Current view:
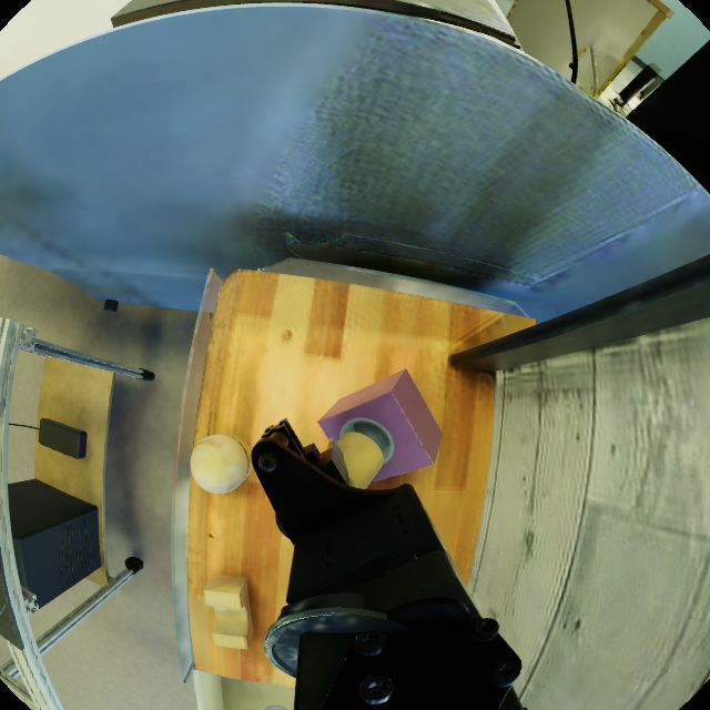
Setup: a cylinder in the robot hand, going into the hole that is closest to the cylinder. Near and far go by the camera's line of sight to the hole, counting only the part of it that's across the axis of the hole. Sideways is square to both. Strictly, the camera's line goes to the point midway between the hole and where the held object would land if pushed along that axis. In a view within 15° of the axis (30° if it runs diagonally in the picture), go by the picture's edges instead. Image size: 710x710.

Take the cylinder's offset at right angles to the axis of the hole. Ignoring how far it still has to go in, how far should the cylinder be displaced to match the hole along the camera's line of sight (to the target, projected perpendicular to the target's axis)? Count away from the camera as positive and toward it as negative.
-2 mm

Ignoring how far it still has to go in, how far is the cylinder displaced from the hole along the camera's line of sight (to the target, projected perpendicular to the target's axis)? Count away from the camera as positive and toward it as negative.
+2 mm

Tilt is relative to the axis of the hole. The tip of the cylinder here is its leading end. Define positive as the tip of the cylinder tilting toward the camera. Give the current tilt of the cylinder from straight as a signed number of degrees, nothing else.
8

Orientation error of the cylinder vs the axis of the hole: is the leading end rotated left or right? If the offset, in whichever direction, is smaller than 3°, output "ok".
Right

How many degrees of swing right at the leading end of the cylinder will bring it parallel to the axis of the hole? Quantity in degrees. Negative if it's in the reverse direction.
-5
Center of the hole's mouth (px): (366, 442)
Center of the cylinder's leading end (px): (360, 452)
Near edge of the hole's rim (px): (377, 425)
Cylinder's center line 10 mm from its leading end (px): (352, 463)
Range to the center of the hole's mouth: 19.5 cm
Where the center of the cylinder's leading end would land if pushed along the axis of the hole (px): (365, 445)
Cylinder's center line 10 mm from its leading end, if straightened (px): (354, 462)
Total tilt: 10°
